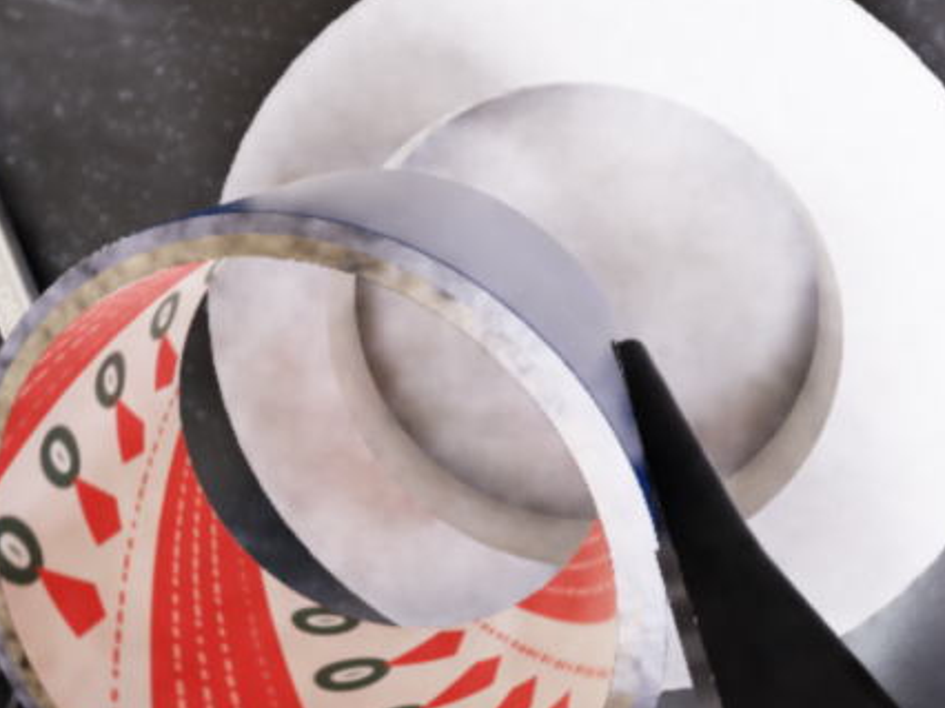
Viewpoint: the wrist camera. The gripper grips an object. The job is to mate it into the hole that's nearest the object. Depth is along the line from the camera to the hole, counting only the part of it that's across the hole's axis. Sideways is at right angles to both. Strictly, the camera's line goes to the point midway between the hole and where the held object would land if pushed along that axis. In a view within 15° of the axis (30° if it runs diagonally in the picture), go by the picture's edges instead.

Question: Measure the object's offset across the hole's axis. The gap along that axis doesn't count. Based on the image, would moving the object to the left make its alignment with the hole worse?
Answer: Yes

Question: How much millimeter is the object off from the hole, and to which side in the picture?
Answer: 21 mm to the left

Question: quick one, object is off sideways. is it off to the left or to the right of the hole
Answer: to the left

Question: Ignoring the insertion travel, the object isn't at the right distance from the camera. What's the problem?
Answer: It's too far from the camera.
